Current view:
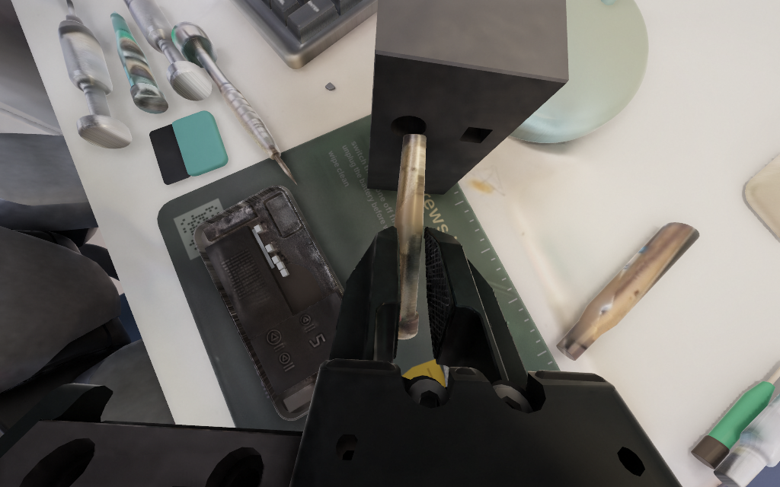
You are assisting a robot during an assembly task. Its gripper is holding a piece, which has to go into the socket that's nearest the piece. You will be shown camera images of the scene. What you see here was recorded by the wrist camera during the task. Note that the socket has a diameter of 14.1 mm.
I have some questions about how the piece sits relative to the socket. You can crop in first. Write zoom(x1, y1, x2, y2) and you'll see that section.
zoom(340, 70, 500, 230)
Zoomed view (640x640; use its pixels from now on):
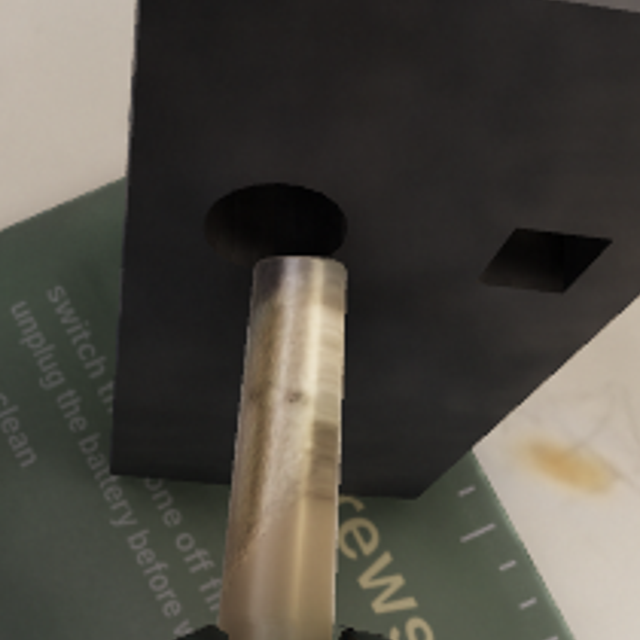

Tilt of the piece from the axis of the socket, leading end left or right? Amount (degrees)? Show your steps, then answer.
Leading end at [300, 264]
30 mm back along its center line: [279, 567]
If it were straight, that would be at [287, 559]
The difference has a component of 7.1 px left
At about 9.9 px/mm, that's 7.1 / 9.9 = 0.7 mm
Its rear end leans asin(0.7 / 30) = 1° that way, so its leading end points right
Final answer: Right, 1°

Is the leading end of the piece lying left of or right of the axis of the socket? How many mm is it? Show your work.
Leading end at [300, 264], socket at [274, 230]
Gap along the axis ≈ 2.6 mm
Pushed straight in, it lands at [301, 240]
Its miss has a component of 27.4 px right
Scale that way ≈ 10.14 px/mm
Offset = 27.4 / 10.14 = 2.7 mm
Final answer: Right, 2.7 mm

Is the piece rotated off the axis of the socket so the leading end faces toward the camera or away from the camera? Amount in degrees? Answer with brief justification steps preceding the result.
If it were straight, the piece would be seen about 59° from end-on
It's seen about 79° from end-on
Its rear end leans 79 - 59 = 20° away from the camera, so its leading end points toward the camera
Final answer: Toward, 20°

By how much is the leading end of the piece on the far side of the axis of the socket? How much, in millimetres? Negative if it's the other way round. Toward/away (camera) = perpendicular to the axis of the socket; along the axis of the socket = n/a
1.6

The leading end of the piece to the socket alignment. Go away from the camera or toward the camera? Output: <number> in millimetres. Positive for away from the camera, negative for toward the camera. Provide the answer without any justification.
-1.6
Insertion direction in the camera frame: [0.05, -0.99, 0.11]
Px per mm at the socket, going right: 10.2
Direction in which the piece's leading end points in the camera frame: [0.05, -0.97, -0.24]
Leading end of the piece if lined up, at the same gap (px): [273, 254]
